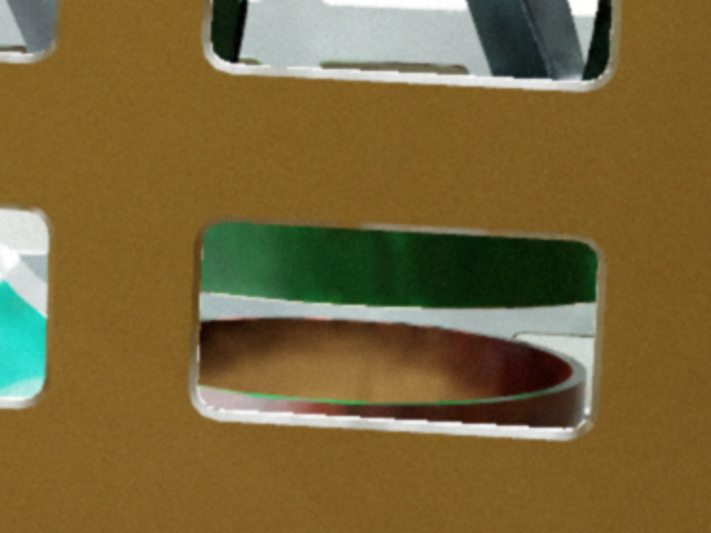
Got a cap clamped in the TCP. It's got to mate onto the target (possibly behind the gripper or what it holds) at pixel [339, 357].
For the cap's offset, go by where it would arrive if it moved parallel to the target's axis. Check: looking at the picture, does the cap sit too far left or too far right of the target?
Too far right

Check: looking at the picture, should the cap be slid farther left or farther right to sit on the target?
Farther left
